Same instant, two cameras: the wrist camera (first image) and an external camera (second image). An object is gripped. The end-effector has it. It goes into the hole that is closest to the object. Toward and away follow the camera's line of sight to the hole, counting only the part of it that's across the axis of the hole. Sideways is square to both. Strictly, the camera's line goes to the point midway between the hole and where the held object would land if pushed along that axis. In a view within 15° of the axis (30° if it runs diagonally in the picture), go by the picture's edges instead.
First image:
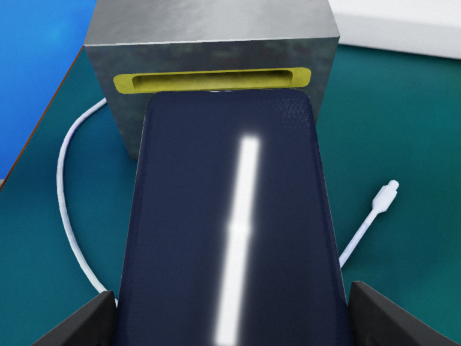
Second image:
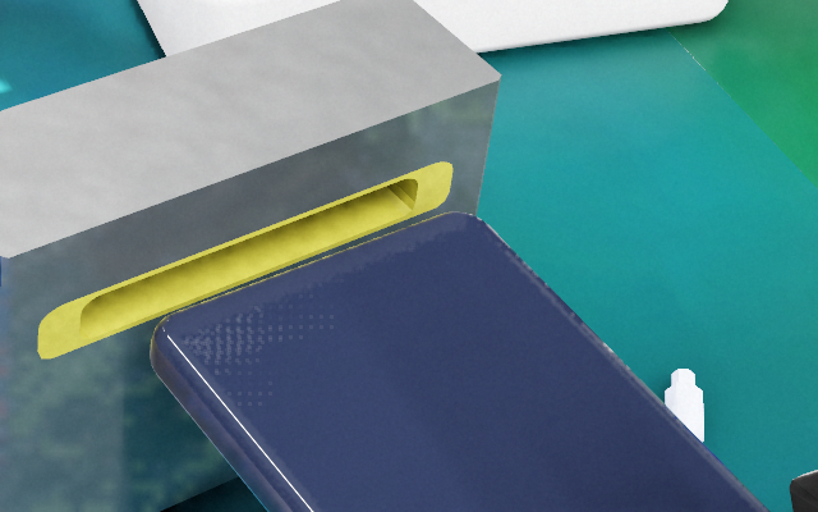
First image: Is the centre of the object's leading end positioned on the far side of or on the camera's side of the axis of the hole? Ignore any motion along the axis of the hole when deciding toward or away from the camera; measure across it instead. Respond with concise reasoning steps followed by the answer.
The first image: leading end at (228, 94), hole at (212, 80)
The second image: leading end at (308, 273), hole at (256, 255)
Let g be the gap along the axis, d the offset away from the first image's camera, and s the offset to the right in the first image
s ≈ 7.1 mm
In the first image it looks 5.9 mm out along the axis: 0.66 g + 0.75 d - 0.02 s = 5.9
In the second image it looks 4.4 mm across the axis (right is positive): -0.6 d + 0.8 s = 4.4
Solving: g = 6.7 mm, d = 2.1 mm
Answer: far side

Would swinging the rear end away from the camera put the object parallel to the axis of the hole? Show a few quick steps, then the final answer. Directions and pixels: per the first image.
If it were straight, the object would be seen about 43° from end-on
It's seen about 46° from end-on
Its rear end leans 46 - 43 = 3° away from the camera, so its leading end points towards the camera
Answer: no

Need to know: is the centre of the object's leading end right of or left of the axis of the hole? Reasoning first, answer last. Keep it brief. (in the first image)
Leading end at (228, 94), hole at (212, 80)
Gap along the axis ≈ 6.9 mm
Pushed straight in, it lands at (228, 83)
Its miss has a component of 15.1 px right
Scale that way ≈ 2.15 px/mm
Offset = 15.1 / 2.15 = 7.0 mm
Answer: right

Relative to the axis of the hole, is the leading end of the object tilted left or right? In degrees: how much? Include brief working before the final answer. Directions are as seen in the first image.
Leading end at (228, 94)
50 mm back along its center line: (230, 190)
If it were straight, that would be at (232, 186)
The difference has a component of 2.9 px left
At about 2.62 px/mm, that's 2.9 / 2.62 = 1.1 mm
Its rear end leans asin(1.1 / 50) = 1° that way, so its leading end points right
Answer: 1 degree right
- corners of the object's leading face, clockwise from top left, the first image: (153, 89), (303, 86), (300, 99), (156, 101)
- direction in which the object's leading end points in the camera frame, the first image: [-0.01, -0.85, 0.52]
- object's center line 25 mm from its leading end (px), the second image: (386, 360)
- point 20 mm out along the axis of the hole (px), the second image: (319, 319)
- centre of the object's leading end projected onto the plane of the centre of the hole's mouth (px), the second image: (286, 251)

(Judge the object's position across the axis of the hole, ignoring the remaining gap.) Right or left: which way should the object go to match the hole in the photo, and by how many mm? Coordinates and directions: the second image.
Left, 4.4 mm
